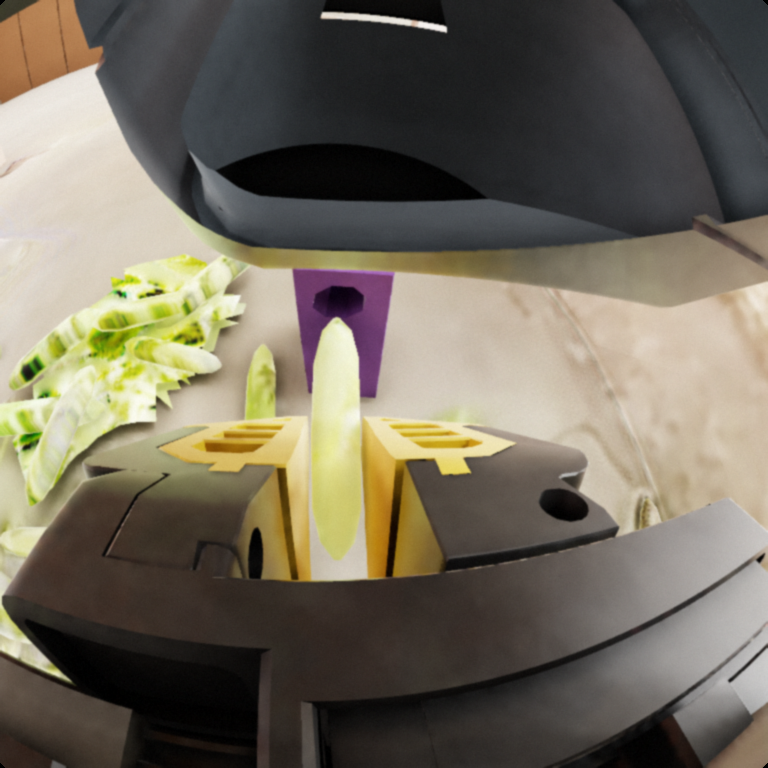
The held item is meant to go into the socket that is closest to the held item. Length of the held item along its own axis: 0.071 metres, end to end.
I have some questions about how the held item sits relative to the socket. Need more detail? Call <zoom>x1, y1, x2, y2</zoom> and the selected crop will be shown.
<zoom>190, 270, 460, 540</zoom>
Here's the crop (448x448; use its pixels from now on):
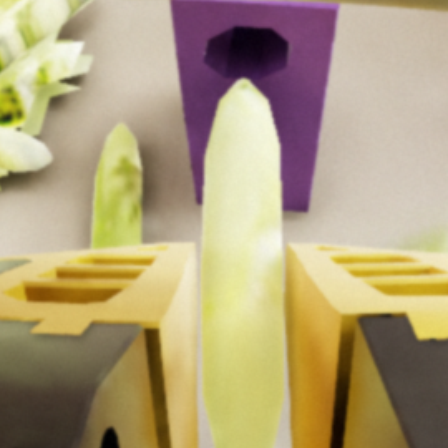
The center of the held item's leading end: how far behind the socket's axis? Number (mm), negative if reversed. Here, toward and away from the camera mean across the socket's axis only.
0
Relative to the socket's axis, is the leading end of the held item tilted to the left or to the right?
left
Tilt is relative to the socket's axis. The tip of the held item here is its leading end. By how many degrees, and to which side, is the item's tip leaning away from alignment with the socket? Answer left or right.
6 degrees, left
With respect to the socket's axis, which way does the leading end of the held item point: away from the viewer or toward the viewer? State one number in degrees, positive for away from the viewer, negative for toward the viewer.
-14
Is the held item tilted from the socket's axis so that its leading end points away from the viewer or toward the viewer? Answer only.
toward
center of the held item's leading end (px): [243, 80]
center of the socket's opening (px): [247, 54]
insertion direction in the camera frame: [0.02, -0.84, 0.54]
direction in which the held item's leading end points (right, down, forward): [-0.03, -0.95, 0.30]
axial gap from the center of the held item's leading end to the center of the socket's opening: 7 mm
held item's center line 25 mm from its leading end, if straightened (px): [228, 193]
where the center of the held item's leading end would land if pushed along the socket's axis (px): [247, 54]
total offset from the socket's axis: 0 mm
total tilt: 15°
